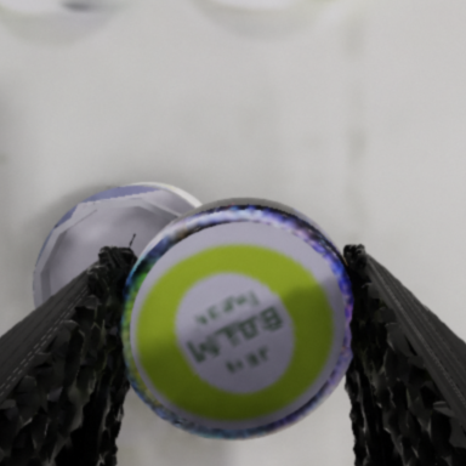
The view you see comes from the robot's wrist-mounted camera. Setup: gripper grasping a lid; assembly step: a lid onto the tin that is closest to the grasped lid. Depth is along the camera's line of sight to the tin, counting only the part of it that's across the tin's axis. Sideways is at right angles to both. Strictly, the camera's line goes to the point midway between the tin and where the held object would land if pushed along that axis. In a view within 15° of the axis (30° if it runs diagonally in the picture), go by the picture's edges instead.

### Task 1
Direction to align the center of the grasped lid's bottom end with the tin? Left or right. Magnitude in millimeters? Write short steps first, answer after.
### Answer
Leading end at (238, 312), tin at (123, 288)
Gap along the axis ≈ 11.4 mm
Pushed straight on, it lands at (237, 295)
Its miss has a component of 109.0 px right
Scale that way ≈ 5.06 px/mm
Offset = 109.0 / 5.06 = 21.5 mm
Final answer: Left, 21.5 mm
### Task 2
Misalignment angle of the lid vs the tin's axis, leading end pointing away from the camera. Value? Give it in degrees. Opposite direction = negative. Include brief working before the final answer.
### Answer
If it were straight, the lid would be seen about 16° from end-on
It's seen about 23° from end-on
Its back end leans 23 - 16 = 7° away from the camera, so its leading end points toward the camera
Final answer: -7
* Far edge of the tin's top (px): (90, 373)
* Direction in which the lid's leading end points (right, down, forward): [-0.02, -0.12, 0.99]
